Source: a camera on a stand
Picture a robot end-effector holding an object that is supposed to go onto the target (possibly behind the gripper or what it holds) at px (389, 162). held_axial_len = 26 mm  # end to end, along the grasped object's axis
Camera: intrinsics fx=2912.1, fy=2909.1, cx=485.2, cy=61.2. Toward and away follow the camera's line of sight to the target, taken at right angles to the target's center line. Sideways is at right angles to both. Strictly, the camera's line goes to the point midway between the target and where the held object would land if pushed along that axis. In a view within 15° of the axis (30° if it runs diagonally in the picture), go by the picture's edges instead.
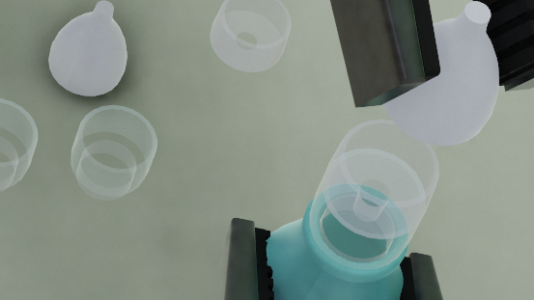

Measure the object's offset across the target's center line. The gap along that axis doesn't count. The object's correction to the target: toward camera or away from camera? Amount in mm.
Away from camera, 8 mm.

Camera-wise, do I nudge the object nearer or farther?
farther
